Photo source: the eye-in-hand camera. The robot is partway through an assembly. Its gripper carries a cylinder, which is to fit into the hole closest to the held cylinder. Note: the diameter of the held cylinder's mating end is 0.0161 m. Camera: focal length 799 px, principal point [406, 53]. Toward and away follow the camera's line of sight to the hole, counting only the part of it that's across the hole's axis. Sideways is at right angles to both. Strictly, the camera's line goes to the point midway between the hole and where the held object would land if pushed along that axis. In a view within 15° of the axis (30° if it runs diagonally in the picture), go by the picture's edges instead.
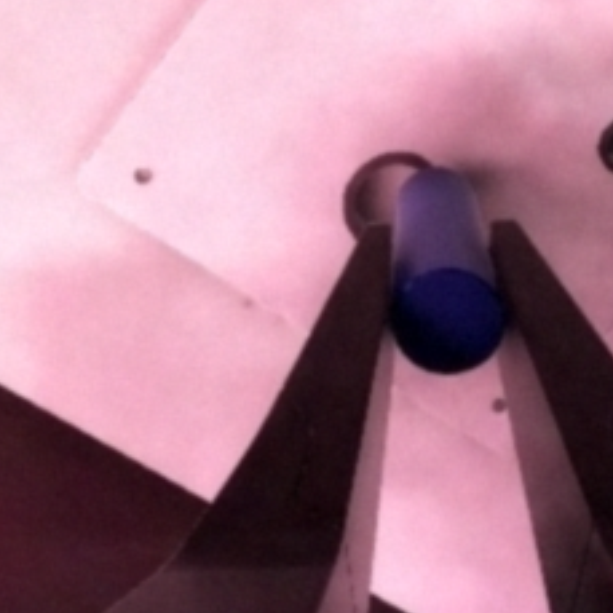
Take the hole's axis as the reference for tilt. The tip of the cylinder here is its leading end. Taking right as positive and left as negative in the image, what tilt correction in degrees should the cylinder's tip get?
-6.4°
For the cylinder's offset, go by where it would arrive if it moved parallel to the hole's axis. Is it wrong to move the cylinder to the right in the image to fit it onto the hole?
Yes
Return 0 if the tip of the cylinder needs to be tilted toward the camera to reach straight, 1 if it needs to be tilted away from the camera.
0
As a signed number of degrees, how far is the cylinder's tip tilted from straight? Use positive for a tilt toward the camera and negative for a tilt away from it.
-3.9°
